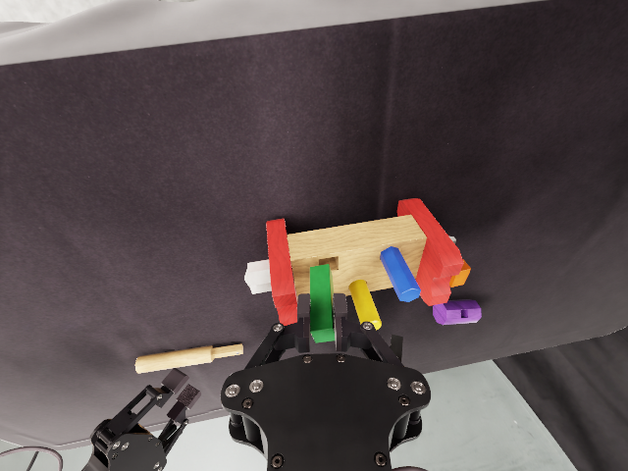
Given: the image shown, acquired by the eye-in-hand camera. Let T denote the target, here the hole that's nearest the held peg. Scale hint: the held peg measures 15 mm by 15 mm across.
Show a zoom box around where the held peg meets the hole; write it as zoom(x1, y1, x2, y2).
zoom(260, 220, 380, 340)
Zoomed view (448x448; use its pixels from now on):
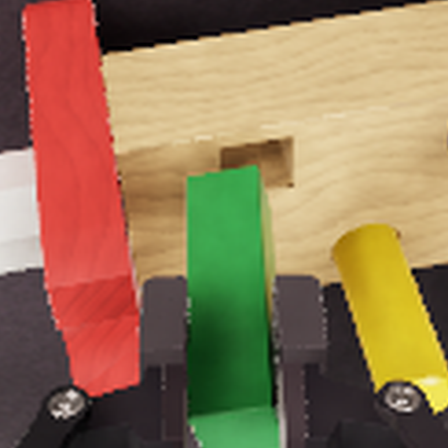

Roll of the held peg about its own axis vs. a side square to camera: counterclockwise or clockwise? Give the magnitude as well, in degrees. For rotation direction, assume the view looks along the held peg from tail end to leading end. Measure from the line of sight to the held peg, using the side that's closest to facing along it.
Counterclockwise, 11 degrees

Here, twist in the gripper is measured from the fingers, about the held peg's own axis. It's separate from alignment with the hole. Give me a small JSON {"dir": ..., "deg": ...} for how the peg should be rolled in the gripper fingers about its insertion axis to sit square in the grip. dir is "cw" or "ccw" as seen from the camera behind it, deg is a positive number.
{"dir": "cw", "deg": 13}

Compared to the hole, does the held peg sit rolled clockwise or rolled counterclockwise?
Counterclockwise

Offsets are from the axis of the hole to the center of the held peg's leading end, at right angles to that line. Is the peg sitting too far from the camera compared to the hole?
No

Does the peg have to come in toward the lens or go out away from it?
out
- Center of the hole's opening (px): [257, 168]
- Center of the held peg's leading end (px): [229, 191]
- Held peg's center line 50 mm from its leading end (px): [238, 415]
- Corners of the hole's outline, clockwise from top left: [219, 149], [293, 137], [293, 186], [222, 198]
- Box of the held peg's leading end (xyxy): [184, 161, 272, 220]
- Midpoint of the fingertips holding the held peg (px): [230, 317]
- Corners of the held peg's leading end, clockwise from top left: [184, 173], [257, 161], [272, 208], [201, 220]
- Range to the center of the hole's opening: 22.8 cm
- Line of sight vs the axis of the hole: 49 degrees
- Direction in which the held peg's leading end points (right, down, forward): [-0.01, -0.67, 0.74]
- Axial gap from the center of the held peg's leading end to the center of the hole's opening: 6.4 mm
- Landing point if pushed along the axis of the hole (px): [223, 168]
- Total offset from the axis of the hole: 7.4 mm
